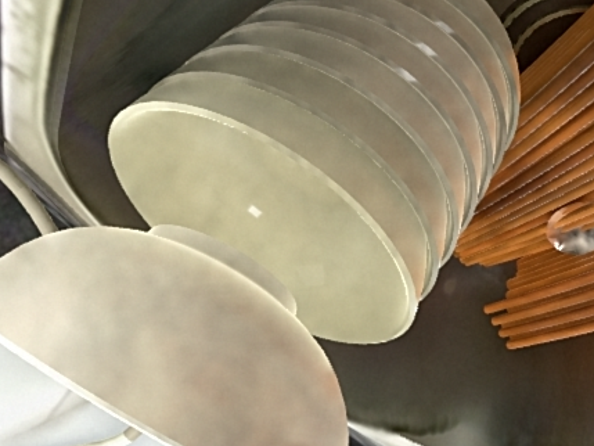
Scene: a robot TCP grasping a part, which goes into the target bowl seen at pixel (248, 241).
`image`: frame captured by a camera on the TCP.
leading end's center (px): (220, 275)

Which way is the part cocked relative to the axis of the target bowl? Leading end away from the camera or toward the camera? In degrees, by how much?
0°
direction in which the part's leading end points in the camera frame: [0.46, -0.77, 0.45]
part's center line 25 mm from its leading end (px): (179, 347)
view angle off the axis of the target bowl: 67°

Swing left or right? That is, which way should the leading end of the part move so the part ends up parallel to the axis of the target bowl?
right
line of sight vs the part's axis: 72°
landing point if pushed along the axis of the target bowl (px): (252, 230)
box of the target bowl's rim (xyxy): [112, 111, 406, 338]

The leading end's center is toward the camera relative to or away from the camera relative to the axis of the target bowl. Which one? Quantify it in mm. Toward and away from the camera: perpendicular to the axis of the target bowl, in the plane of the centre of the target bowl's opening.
10 mm toward

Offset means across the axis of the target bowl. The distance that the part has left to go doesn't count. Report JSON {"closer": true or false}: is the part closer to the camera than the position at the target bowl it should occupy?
{"closer": true}
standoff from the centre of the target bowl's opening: 18 mm
